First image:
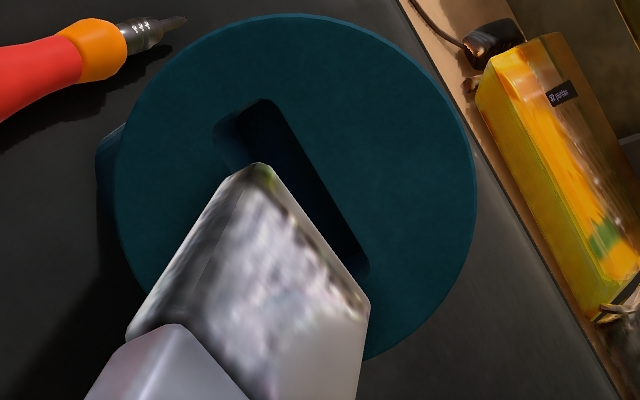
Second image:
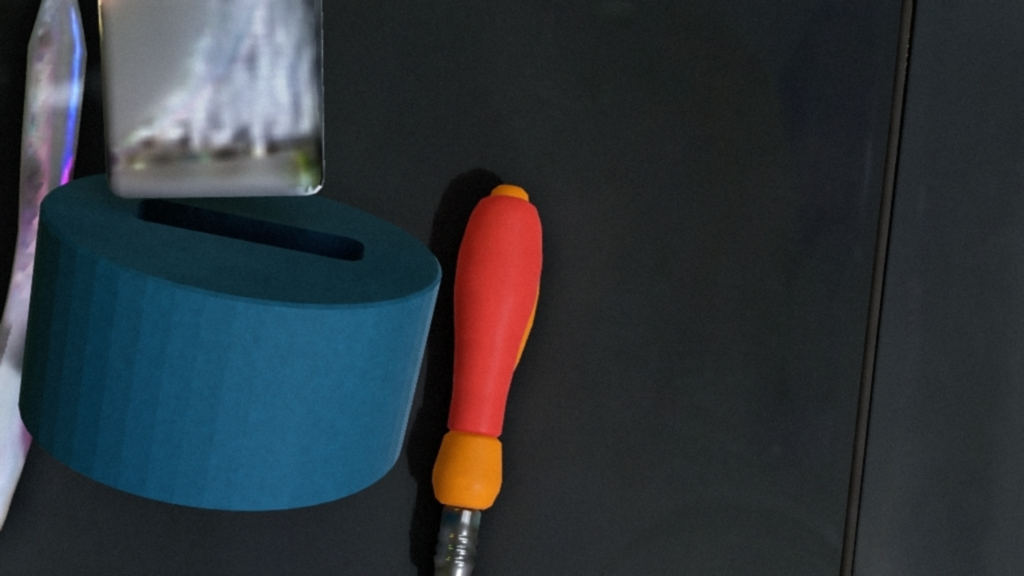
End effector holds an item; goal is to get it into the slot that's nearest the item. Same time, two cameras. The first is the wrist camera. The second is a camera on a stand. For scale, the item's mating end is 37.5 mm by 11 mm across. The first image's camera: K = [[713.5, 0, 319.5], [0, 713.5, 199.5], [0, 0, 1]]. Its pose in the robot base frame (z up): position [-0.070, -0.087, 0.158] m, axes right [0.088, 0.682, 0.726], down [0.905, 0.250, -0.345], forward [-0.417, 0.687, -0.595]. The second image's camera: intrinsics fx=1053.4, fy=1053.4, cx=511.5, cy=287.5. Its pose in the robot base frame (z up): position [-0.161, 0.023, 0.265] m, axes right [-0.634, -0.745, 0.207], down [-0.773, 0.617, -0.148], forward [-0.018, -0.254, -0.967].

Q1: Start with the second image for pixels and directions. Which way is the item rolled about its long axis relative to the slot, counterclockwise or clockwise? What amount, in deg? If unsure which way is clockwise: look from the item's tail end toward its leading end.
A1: Counterclockwise, 1 degree
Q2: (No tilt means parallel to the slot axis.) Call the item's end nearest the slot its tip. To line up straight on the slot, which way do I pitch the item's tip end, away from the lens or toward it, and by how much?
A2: Away from the lens, 16°
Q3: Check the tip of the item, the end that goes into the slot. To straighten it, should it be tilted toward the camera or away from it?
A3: Away from it
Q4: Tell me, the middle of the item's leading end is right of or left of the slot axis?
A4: Left
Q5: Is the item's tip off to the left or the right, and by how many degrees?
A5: The right, 11°
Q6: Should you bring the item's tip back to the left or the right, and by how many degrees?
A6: The left, 11°
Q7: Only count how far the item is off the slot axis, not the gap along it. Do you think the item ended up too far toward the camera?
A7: No
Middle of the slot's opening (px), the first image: (291, 202)
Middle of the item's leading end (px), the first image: (301, 242)
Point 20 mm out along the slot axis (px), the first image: (279, 225)
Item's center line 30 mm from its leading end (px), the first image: (264, 348)
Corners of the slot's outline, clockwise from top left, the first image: (204, 128), (268, 90), (377, 274), (314, 308)
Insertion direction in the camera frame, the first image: [0.06, -0.18, 0.98]
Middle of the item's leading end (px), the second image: (218, 197)
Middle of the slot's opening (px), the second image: (252, 229)
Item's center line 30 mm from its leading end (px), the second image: (212, 26)
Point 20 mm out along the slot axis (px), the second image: (270, 121)
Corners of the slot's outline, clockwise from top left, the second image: (144, 196), (365, 240), (363, 263), (126, 217)
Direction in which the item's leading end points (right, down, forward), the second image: [0.01, 1.00, 0.08]
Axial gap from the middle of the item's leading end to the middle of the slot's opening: 4 mm
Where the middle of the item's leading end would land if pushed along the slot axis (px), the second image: (214, 219)
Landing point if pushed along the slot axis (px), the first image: (303, 236)
